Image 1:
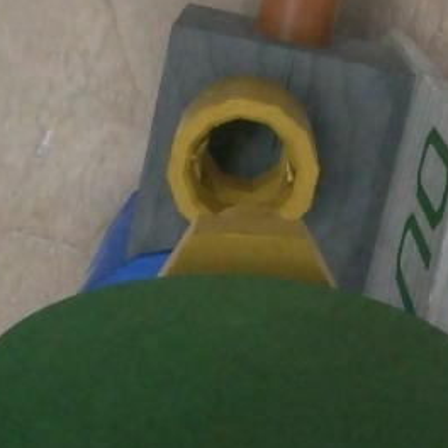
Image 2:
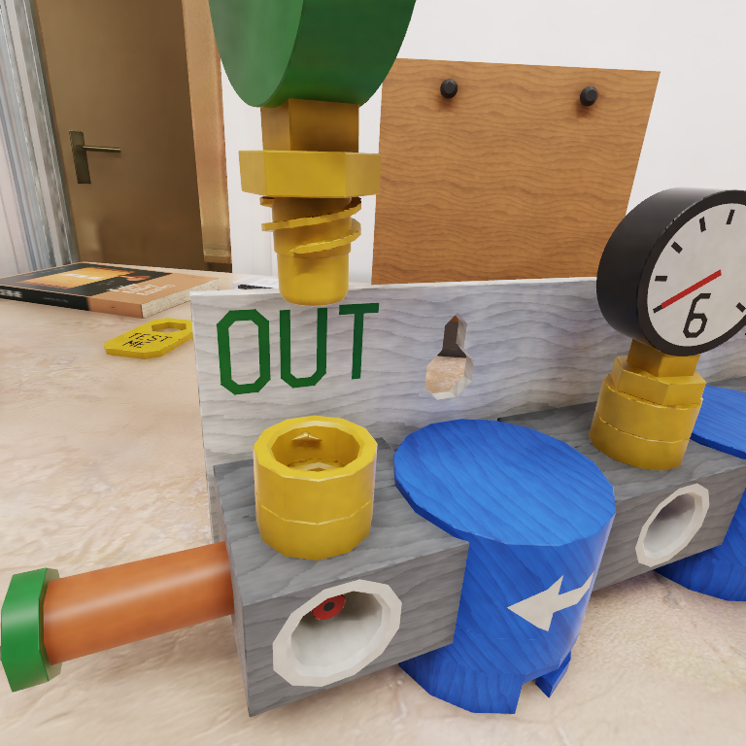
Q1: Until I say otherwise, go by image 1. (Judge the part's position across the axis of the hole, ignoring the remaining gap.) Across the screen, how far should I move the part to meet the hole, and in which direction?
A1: 2.3 mm to the left
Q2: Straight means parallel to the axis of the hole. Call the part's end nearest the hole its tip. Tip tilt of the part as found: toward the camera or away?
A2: As found, the tip is tilted 2° away from the camera.
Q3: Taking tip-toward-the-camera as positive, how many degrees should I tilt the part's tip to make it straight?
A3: 2 degrees
